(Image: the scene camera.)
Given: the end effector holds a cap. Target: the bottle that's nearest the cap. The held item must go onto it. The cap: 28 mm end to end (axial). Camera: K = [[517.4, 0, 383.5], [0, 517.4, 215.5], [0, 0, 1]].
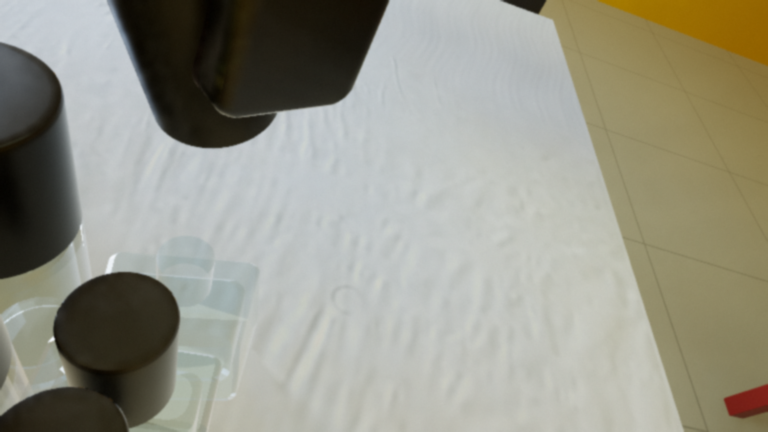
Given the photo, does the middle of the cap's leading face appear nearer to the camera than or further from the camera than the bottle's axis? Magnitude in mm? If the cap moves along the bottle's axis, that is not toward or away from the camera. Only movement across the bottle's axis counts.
3.8 mm nearer
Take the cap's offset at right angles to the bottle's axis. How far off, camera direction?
3.8 mm too close to the camera.
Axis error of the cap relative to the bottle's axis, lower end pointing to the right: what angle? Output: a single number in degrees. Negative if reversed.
14
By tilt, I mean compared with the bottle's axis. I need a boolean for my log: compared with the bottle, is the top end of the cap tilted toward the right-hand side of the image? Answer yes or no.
no
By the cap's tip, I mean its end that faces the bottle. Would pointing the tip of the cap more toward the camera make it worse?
No
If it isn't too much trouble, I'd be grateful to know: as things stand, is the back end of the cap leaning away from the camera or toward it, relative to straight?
Toward
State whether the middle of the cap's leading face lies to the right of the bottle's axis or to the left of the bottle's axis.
Right
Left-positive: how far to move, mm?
2.9 mm
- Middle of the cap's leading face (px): (217, 99)
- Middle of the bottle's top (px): (186, 257)
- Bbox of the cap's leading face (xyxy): [152, 56, 280, 148]
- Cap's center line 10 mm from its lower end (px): (204, 48)
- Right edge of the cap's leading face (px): (280, 99)
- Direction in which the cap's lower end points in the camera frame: [-0.10, 0.52, 0.85]
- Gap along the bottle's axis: 49.0 mm
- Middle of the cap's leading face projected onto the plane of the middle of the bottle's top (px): (198, 272)
